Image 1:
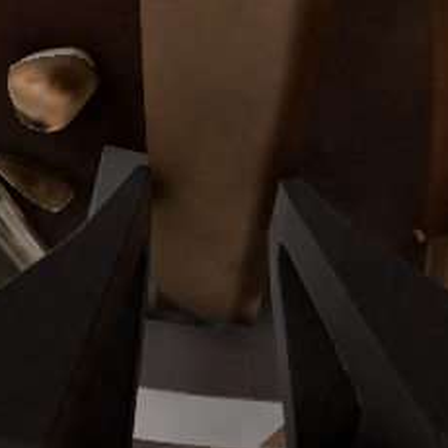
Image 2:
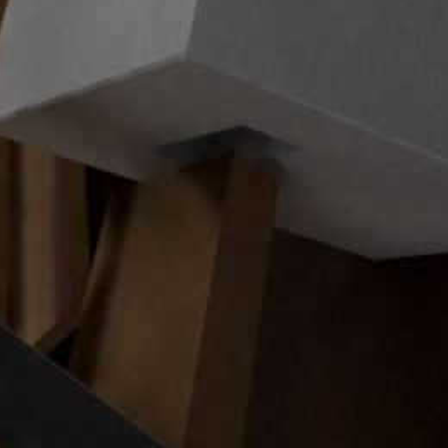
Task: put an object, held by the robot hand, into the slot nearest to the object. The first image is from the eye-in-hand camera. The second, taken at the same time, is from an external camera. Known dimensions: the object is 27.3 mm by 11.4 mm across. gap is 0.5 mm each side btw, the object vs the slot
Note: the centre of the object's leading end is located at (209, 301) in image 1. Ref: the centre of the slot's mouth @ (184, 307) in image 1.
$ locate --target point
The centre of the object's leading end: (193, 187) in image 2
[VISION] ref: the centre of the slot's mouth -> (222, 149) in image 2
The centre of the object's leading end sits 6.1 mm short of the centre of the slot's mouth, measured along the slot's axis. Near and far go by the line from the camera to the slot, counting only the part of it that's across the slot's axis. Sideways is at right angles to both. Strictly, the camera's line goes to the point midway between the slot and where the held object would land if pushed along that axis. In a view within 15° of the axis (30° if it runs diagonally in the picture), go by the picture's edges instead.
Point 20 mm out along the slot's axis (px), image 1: (204, 268)
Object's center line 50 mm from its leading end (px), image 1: (219, 199)
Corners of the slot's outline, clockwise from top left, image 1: (138, 282), (230, 297), (232, 331), (135, 317)
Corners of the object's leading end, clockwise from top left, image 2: (110, 192), (234, 148), (279, 183), (156, 223)
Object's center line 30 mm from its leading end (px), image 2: (160, 359)
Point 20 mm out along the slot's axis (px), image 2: (199, 270)
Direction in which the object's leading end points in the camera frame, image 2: [0.09, -0.78, 0.62]
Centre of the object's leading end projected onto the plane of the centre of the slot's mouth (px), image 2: (200, 152)
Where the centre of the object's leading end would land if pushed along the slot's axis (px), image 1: (203, 312)
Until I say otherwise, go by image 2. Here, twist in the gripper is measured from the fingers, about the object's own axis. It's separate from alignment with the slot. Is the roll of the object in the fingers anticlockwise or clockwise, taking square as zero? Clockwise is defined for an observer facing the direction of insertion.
Clockwise
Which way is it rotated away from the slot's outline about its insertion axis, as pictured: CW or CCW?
CW
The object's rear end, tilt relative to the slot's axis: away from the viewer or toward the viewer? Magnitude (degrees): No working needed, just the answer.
Toward, 17°
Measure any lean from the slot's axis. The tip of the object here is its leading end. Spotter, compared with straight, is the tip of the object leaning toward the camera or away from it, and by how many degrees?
Away from the camera, 17°
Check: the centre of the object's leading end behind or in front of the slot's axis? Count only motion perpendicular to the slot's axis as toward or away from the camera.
Behind
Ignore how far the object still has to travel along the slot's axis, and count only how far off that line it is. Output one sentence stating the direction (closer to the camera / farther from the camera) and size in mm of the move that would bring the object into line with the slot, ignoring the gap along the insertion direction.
Move it 4 mm closer to the camera.
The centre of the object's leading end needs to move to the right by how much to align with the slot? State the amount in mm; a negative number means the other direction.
3
